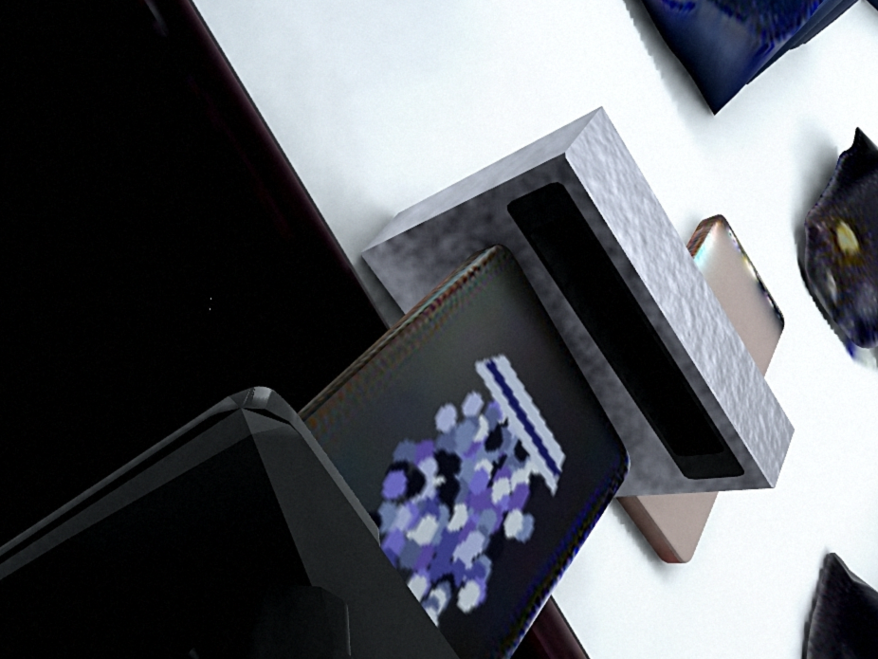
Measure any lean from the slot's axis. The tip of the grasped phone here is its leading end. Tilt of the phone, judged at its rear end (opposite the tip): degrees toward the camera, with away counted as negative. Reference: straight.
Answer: 4°
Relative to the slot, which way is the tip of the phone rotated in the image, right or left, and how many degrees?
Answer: Right, 5 degrees
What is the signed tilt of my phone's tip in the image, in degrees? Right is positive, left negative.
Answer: 5°
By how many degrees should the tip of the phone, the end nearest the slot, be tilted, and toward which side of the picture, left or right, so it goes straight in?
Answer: 5° to the left
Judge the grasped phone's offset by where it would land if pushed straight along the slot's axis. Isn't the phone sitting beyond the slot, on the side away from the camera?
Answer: Yes
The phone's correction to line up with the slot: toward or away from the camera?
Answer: Toward
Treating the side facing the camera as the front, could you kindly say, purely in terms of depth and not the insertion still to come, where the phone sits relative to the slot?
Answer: Behind it
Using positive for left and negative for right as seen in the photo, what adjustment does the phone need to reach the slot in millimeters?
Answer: -14 mm
